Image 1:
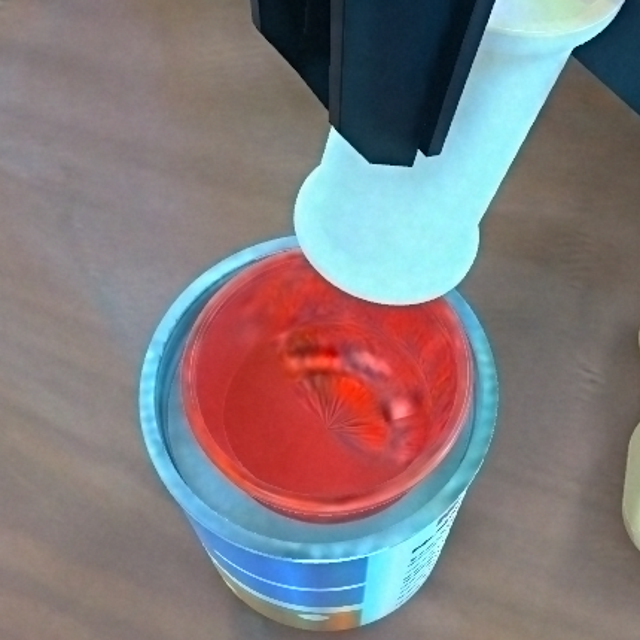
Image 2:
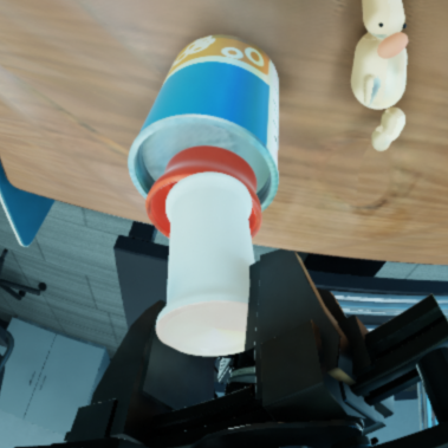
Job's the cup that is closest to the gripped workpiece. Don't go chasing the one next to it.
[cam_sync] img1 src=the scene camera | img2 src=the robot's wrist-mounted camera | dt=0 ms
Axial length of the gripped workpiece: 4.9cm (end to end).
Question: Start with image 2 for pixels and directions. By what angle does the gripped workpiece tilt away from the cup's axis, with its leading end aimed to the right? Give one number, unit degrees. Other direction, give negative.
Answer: -10
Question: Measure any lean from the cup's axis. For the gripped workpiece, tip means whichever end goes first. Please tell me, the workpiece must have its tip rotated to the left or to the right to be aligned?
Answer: To the right.
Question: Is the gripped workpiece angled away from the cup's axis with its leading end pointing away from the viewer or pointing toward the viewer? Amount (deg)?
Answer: 9° away
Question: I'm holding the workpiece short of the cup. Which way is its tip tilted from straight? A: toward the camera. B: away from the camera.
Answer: B
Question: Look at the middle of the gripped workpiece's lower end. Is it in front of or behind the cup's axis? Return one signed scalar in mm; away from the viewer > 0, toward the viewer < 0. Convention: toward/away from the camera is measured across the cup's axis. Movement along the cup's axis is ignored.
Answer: -21
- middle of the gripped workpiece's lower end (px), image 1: (384,229)
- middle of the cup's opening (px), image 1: (324,368)
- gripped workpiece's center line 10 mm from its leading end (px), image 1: (402,186)
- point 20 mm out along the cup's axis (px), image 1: (321,306)
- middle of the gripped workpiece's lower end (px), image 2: (208,205)
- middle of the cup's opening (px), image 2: (202,218)
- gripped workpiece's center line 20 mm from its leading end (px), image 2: (210,248)
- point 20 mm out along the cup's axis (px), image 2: (193,259)
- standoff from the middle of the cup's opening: 10 mm
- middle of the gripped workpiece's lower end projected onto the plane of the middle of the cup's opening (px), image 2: (213,183)
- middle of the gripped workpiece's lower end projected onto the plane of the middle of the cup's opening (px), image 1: (381,264)
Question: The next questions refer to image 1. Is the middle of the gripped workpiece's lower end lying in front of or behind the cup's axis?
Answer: behind
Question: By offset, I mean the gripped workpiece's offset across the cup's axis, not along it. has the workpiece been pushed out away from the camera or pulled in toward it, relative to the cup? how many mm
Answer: pushed out away from the camera, 19 mm
